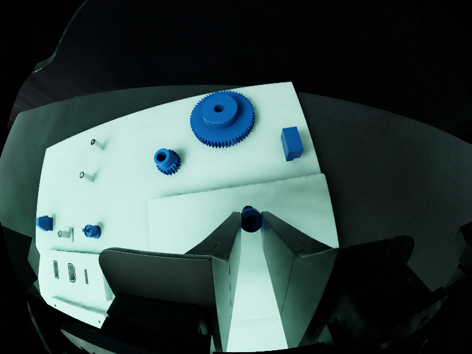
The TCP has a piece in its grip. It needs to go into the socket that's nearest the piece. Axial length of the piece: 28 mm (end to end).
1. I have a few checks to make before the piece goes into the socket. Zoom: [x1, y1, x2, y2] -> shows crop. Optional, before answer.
[200, 160, 300, 260]
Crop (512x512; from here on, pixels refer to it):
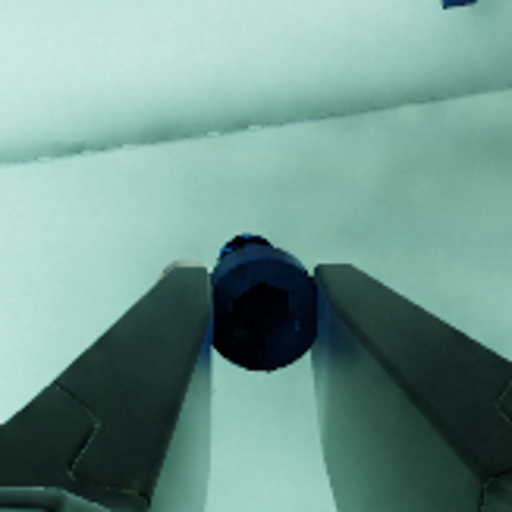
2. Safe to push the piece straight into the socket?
Not yet. Tilt the piece's rear end 6° left and 19° up in the image, pivoting on its leading end. Move the piece 9.6 mm left and 1.9 mm down in the image. Then push it straight in.
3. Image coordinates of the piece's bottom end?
(247, 263)
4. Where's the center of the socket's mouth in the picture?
(187, 288)
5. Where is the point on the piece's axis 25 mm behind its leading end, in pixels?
(261, 308)
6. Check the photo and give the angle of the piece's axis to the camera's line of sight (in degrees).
12°
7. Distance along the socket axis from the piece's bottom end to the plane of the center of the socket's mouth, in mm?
Unclear when looking along the axis: roughly 11 to 27 mm. A side view would settle it.
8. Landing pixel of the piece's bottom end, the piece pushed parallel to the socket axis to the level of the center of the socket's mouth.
(252, 275)
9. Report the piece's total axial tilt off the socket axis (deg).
20°
